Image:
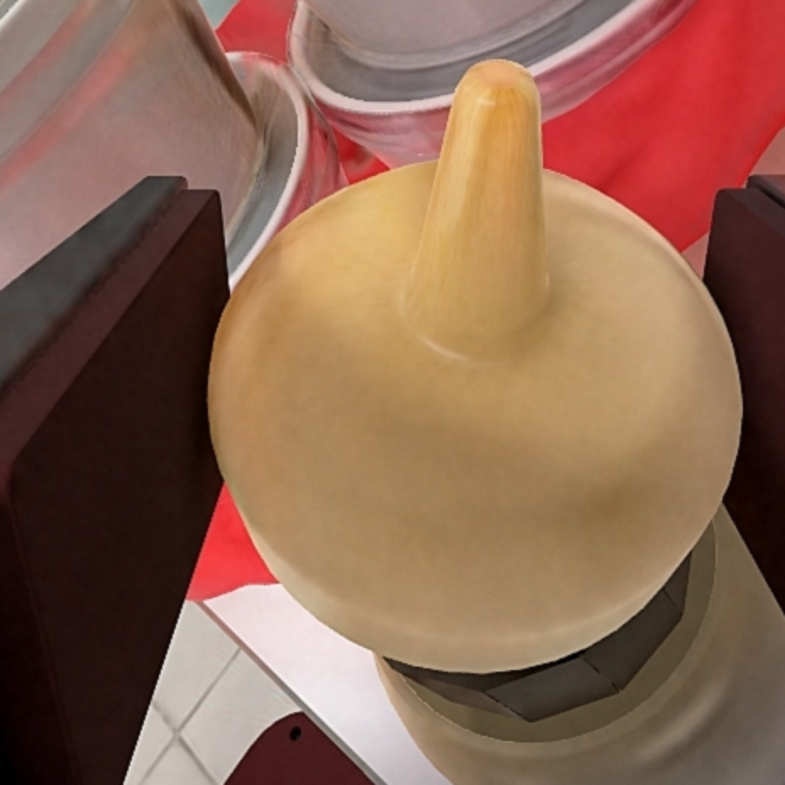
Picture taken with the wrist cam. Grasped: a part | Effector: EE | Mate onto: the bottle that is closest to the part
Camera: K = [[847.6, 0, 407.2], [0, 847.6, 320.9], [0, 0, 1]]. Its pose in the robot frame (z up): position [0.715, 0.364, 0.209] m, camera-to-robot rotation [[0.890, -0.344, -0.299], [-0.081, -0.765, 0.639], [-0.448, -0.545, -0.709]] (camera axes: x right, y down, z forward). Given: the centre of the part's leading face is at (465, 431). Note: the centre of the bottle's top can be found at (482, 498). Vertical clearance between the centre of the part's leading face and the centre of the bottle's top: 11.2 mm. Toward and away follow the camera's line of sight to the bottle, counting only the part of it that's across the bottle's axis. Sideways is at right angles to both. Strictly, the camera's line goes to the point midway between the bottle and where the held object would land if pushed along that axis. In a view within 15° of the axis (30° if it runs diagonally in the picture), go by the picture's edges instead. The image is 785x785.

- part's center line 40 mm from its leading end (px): (497, 93)
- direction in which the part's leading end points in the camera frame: [0.01, 0.55, 0.83]
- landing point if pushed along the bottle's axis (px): (509, 481)
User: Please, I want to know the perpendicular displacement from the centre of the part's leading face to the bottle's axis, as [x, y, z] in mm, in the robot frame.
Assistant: [-3.1, -1.0, 0.0]
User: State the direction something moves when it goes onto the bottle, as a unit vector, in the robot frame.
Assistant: [0.00, 0.00, -1.00]
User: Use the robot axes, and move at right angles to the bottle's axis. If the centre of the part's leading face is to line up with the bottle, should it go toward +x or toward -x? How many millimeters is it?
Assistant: -x, 3 mm
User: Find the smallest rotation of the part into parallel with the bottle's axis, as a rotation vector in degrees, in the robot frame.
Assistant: [-6, -25, 0]
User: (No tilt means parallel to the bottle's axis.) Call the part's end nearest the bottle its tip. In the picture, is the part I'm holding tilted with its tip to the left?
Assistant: Yes
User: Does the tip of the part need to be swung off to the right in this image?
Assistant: Yes.
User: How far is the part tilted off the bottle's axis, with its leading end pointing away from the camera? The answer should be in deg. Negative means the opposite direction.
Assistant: +19
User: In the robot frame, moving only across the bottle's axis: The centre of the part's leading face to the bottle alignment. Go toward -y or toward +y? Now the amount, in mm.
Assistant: -y, 1 mm
